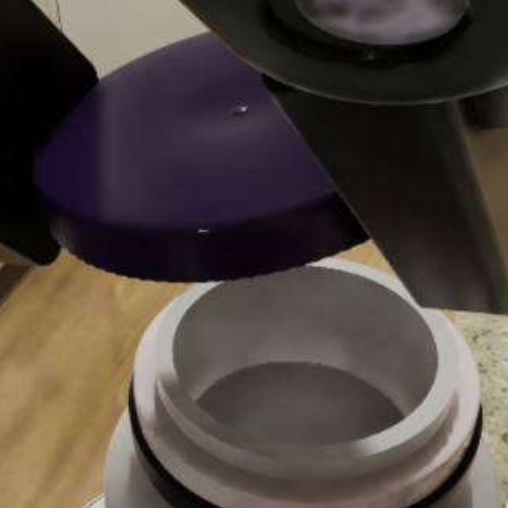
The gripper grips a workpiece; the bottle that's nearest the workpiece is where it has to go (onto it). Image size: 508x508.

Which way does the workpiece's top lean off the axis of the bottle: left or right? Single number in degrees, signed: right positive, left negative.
-9
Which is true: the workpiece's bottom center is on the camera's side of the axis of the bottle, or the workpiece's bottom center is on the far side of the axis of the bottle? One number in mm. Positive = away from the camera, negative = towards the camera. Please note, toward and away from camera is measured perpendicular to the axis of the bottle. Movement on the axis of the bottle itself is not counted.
1.0
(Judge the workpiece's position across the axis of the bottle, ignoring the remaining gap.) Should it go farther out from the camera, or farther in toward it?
Farther in toward the camera, 1.0 mm.
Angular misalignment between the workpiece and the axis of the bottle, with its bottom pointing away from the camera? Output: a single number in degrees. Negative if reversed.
-2
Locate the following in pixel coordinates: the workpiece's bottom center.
(242, 153)
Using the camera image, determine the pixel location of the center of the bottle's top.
(301, 343)
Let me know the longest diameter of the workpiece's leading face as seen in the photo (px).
432 px
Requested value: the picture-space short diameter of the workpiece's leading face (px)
210 px
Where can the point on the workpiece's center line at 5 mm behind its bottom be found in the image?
(232, 103)
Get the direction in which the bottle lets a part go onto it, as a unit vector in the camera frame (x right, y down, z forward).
[0.12, 0.72, 0.69]
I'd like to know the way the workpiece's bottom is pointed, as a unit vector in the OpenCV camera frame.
[0.27, 0.74, 0.62]
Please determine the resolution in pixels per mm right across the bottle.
9.5
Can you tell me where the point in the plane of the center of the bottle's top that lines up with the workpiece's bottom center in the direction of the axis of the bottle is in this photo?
(243, 336)
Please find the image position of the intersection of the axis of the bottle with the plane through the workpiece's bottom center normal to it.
(312, 158)
